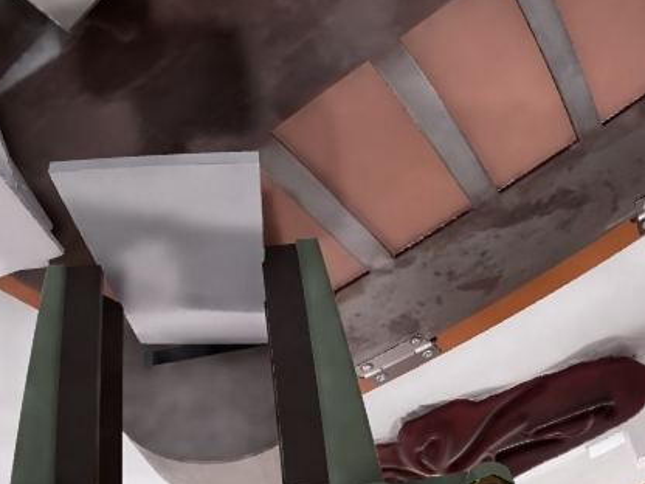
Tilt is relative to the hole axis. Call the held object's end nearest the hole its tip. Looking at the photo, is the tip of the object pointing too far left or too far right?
It's pointing too far left.
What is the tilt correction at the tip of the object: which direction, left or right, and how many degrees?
Right, 2°
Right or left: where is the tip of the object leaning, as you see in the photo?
left
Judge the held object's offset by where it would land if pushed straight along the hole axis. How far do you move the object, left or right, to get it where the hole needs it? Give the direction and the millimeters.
2.6 mm right
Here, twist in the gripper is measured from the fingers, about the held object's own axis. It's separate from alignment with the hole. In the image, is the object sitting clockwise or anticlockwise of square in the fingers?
clockwise
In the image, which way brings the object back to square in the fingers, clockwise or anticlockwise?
anticlockwise
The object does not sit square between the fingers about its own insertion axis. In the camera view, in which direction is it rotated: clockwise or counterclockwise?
Clockwise
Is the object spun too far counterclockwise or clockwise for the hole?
Clockwise
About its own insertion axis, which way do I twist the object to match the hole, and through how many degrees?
Counterclockwise, through 9 degrees.
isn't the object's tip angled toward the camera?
no
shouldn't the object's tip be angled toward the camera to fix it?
yes
